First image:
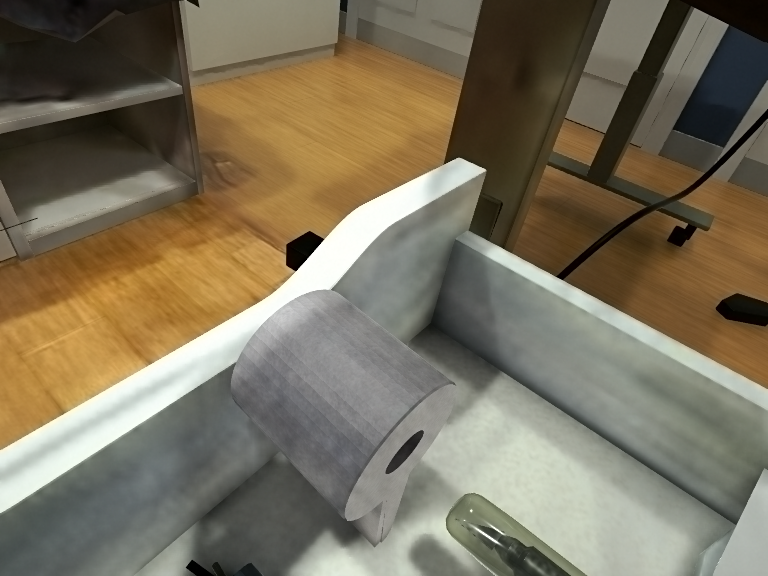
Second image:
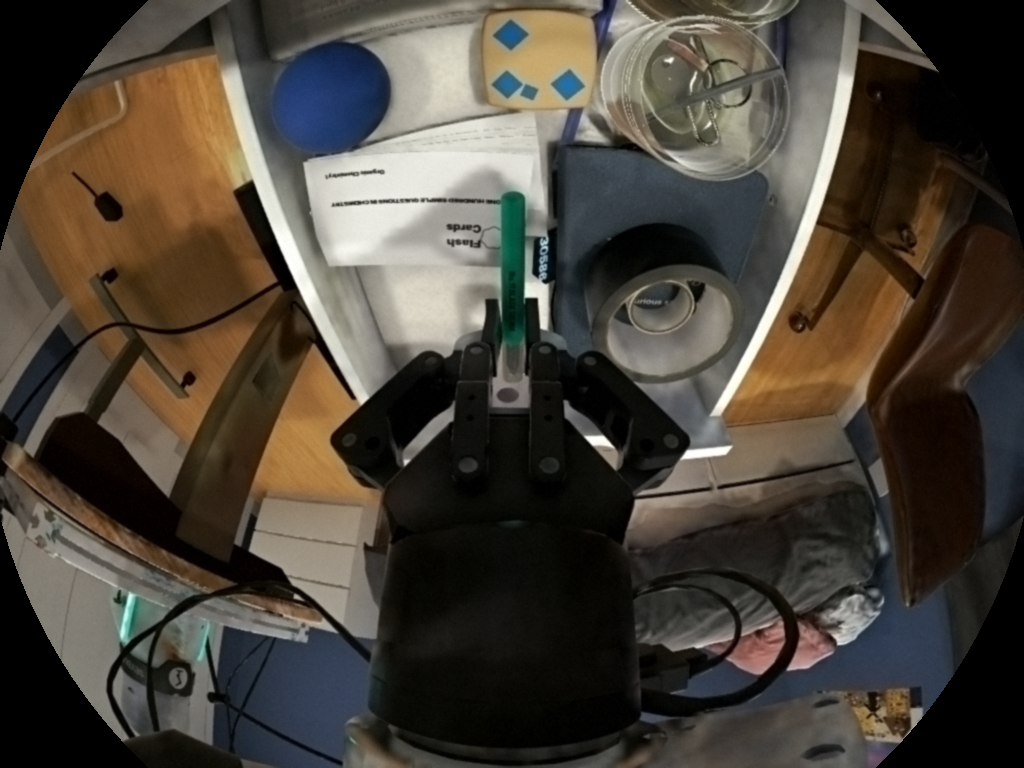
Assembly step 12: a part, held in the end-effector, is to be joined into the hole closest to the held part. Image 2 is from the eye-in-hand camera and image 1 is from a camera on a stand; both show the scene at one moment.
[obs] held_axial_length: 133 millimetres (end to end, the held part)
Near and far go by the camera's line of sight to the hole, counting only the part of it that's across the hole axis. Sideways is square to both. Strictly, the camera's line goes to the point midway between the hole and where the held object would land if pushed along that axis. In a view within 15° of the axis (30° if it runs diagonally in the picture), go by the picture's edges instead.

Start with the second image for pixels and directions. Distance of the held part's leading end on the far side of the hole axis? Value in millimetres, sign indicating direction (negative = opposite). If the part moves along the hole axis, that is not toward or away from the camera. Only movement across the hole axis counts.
-3.4
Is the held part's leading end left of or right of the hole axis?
right
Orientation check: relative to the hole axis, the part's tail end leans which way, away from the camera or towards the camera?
towards
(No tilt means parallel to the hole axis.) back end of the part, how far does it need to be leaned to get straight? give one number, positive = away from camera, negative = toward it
+8°
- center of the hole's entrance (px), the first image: (405, 451)
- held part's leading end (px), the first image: (454, 505)
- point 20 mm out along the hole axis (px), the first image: (463, 504)
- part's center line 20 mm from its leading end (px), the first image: (526, 563)
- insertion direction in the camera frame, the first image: [-0.73, -0.52, 0.45]
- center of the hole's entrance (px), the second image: (507, 395)
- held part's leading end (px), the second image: (512, 381)
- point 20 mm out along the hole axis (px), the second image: (507, 376)
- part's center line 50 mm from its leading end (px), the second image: (513, 330)
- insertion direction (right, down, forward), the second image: [0.00, 0.65, 0.76]
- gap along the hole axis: 18.9 mm
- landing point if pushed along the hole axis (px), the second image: (512, 398)
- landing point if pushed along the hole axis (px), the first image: (398, 453)
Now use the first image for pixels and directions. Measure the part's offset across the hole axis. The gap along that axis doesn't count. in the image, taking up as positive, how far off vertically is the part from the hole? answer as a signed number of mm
-1.6 mm
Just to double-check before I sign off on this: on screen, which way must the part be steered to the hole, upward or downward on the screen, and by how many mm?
Upward, 1.6 mm
